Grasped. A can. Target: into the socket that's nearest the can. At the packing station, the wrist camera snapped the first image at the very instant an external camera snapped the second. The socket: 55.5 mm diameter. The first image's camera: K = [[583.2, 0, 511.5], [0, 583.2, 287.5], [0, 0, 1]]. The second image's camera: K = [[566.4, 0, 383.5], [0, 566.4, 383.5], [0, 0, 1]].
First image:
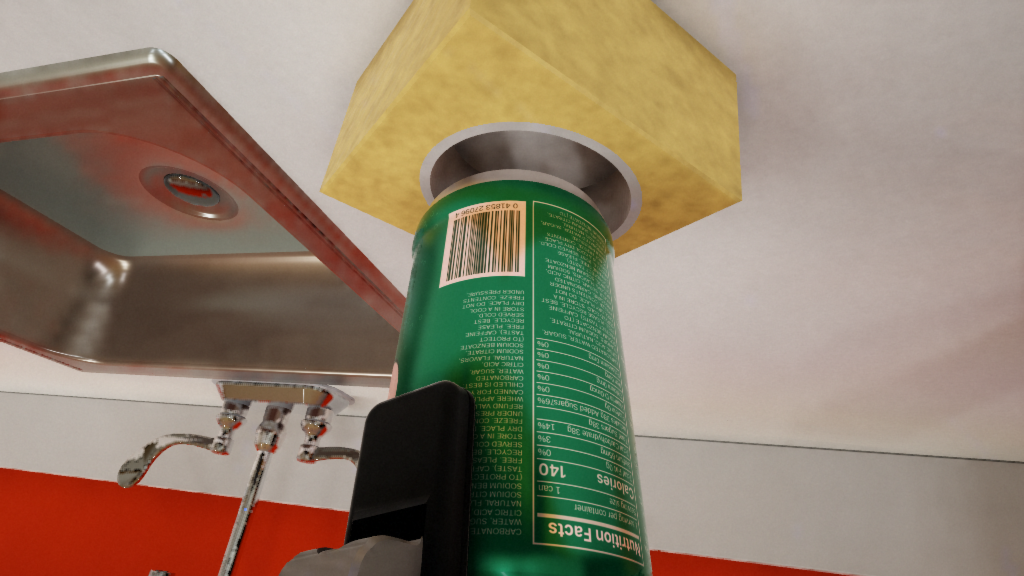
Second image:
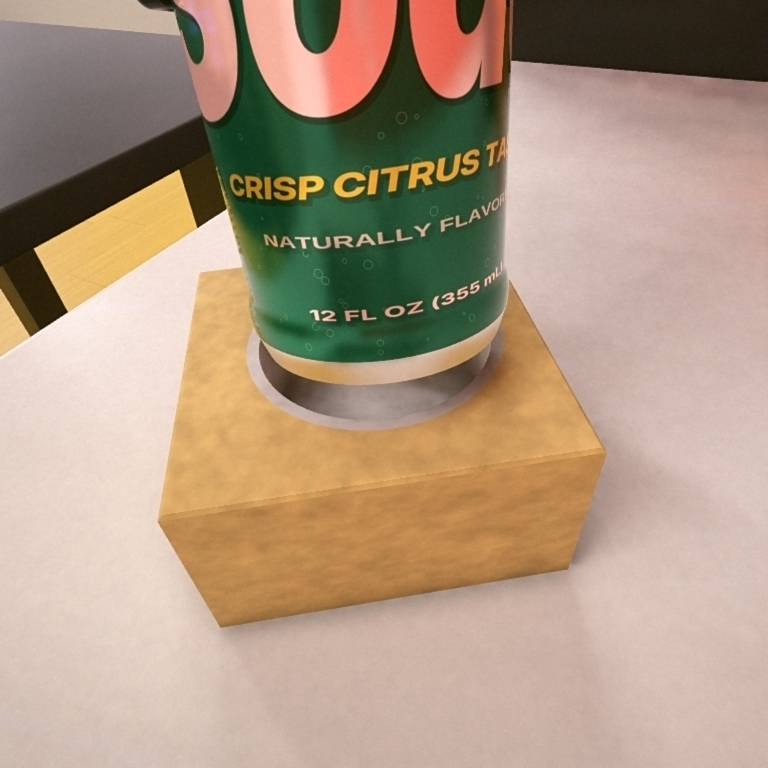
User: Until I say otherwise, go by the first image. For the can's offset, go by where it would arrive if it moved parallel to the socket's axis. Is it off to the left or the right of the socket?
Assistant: left

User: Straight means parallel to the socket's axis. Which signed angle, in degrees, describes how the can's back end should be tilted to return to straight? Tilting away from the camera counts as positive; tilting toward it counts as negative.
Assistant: +11°

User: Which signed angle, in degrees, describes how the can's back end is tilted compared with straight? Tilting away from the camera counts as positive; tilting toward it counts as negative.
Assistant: -11°

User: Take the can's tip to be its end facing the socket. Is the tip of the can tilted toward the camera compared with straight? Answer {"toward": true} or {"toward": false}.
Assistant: {"toward": false}

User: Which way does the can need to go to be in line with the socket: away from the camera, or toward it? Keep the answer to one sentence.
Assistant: It needs to go toward the camera.

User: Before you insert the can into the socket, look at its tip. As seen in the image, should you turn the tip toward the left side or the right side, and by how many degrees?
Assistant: The right side, 5 degrees

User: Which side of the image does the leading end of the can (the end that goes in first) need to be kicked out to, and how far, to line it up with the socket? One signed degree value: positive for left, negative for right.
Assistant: -5°

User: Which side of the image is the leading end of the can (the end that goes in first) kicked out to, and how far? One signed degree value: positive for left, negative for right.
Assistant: 5°
